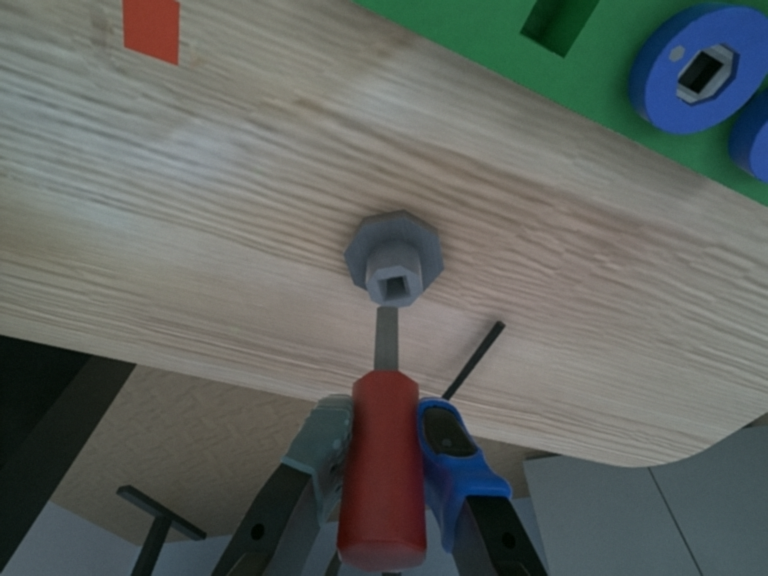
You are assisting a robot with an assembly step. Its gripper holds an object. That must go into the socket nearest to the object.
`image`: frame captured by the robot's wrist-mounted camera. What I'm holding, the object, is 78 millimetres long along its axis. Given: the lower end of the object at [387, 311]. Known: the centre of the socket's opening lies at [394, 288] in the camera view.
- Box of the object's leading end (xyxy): [377, 304, 397, 319]
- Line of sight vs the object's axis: 42 degrees
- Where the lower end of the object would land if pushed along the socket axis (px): [388, 261]
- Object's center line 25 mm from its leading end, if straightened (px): [386, 366]
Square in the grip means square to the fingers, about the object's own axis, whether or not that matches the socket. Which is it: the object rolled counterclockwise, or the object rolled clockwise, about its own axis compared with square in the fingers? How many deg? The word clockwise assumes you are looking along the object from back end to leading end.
2 degrees counterclockwise
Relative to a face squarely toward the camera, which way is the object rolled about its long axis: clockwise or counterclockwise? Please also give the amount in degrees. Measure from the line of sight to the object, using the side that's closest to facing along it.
2 degrees counterclockwise
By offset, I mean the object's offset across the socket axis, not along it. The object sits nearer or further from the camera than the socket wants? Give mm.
Nearer, 14.9 mm.
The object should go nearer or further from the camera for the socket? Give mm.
Further, 14.9 mm.
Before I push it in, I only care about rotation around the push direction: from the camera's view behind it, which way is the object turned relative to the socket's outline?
Clockwise
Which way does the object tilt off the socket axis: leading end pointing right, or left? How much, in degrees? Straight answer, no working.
0 degrees
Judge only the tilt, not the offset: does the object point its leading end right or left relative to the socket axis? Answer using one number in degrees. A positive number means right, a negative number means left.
0
